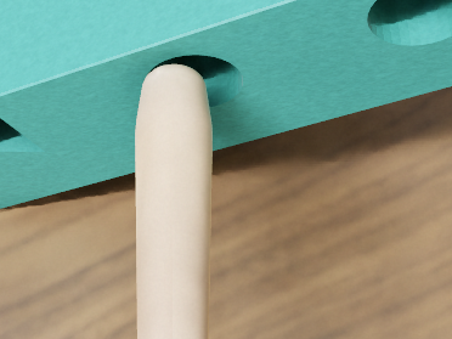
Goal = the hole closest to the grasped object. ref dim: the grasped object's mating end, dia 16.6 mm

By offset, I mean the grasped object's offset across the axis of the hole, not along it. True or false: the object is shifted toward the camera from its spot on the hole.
True

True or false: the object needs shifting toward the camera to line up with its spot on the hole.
False

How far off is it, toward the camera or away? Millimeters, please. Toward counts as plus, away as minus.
+5 mm

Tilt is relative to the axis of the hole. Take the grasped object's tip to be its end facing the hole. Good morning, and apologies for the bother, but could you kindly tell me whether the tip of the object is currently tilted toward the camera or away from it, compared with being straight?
Away

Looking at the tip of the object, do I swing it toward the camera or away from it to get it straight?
Toward

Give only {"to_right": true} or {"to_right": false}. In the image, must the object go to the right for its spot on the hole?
{"to_right": true}
